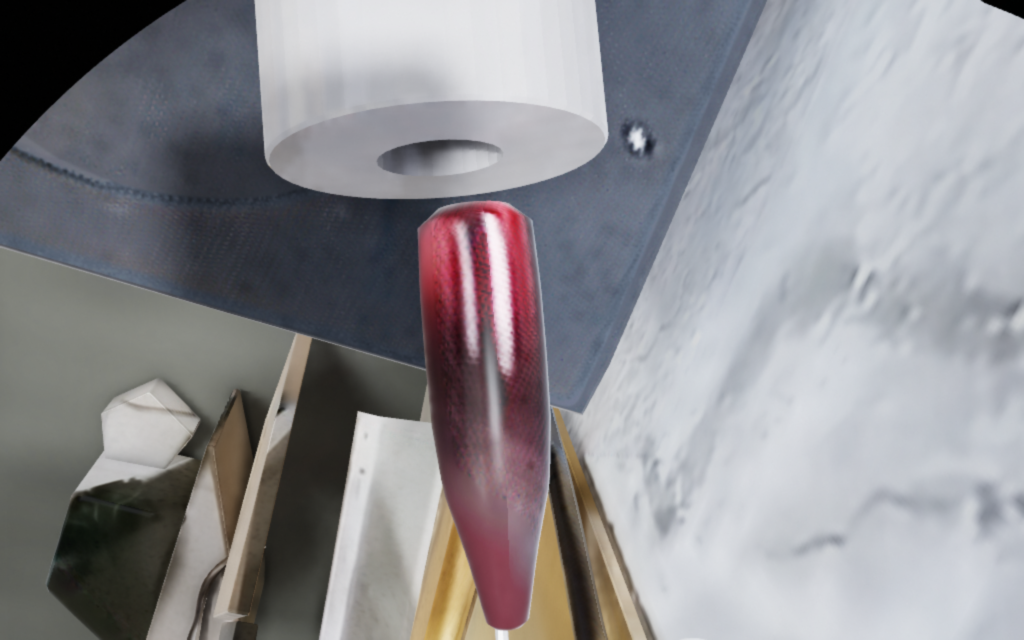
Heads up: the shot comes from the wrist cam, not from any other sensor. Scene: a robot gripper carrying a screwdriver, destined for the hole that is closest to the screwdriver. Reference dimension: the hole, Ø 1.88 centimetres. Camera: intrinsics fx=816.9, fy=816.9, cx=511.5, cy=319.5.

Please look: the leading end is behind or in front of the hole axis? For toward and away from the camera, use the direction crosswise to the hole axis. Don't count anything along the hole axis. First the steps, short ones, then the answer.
Leading end at (473, 208), hole at (440, 159)
Gap along the axis ≈ 9.0 mm
Pushed straight in, it lands at (468, 146)
Its miss has a component of 10.2 px toward the viewer
Scale that way ≈ 1.96 px/mm
Offset = 10.2 / 1.96 = 5.2 mm
=> In front
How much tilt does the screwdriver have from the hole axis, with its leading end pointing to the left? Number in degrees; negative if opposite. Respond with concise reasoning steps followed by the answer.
Leading end at (473, 208)
50 mm back along its center line: (501, 562)
If it were straight, that would be at (504, 565)
The difference has a component of 2.9 px to the left
At about 7.22 px/mm, that's 2.9 / 7.22 = 0.4 mm
Its back end leans asin(0.4 / 50) = 0° that way
=> 0
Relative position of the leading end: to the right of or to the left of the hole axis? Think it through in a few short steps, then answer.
Leading end at (473, 208), hole at (440, 159)
Gap along the axis ≈ 9.0 mm
Pushed straight in, it lands at (468, 146)
Its miss has a component of 29.3 px to the right
Scale that way ≈ 6.84 px/mm
Offset = 29.3 / 6.84 = 4.3 mm
=> Right
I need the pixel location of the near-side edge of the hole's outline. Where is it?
(437, 140)
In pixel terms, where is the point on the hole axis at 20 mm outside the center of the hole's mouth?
(451, 291)
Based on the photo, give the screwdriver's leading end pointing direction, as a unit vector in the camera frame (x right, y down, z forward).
[-0.08, -1.00, 0.05]
